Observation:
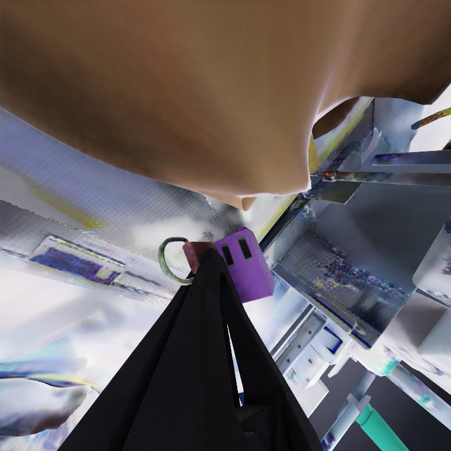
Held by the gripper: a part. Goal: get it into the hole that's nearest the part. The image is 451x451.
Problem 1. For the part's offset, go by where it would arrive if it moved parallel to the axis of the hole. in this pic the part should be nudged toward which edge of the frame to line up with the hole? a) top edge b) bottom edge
b
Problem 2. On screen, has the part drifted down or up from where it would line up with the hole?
Up
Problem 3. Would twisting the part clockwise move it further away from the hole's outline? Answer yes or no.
No
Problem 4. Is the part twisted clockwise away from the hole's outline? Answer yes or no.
No
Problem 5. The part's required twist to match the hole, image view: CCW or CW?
CW
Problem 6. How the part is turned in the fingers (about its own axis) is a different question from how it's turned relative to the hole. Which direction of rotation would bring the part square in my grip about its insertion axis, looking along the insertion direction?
Clockwise
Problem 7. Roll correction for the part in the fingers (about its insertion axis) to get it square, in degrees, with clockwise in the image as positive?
7°
